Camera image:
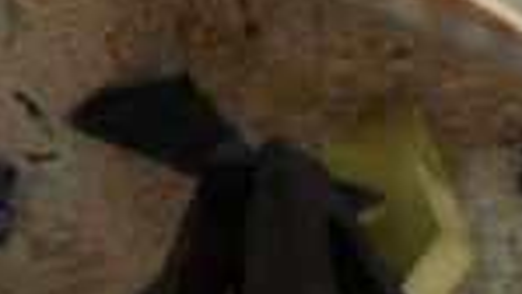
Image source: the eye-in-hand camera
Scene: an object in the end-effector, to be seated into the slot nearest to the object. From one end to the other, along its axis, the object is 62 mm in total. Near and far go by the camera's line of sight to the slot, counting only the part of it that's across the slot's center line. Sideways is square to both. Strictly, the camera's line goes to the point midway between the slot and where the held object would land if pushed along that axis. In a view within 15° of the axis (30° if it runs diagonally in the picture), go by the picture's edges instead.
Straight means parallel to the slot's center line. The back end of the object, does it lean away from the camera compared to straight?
Yes
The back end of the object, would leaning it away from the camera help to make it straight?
No
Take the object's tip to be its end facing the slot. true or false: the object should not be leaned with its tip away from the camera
false
